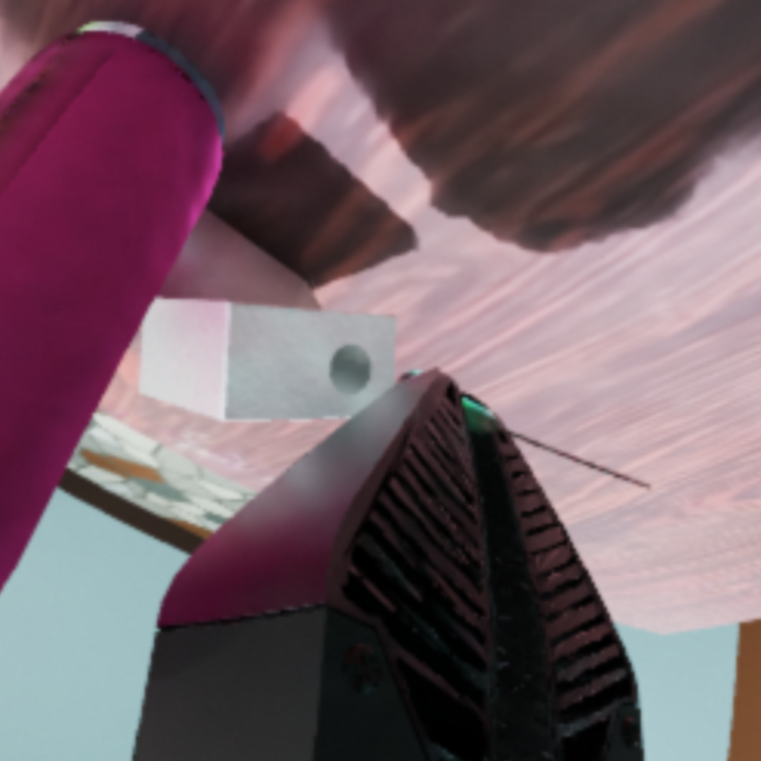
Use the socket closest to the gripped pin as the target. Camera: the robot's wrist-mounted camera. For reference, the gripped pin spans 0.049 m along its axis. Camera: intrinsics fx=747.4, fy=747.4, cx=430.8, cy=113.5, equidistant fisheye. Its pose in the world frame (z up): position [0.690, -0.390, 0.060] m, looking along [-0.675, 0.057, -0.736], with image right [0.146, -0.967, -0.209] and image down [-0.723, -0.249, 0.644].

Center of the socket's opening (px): (350, 369)
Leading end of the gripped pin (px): (410, 388)
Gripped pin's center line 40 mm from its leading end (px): (591, 466)
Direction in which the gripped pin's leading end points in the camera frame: [-0.58, 0.03, 0.81]
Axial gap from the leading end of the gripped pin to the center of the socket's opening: 9.9 mm
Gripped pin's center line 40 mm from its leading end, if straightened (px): (619, 406)
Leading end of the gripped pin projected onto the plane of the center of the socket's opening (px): (372, 384)
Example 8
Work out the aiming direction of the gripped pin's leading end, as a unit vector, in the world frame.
[-0.66, 0.60, -0.45]
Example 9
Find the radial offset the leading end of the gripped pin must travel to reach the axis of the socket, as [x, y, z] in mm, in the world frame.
[3.6, 4.0, 0.2]
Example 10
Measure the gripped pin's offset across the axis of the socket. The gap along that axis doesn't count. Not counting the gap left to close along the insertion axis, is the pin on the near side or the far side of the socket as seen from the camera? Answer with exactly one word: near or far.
far
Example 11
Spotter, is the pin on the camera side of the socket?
No
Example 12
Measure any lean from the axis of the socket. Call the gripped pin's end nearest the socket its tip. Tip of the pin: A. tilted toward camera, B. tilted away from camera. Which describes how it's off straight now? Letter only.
B
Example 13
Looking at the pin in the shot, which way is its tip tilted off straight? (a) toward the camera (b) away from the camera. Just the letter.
b
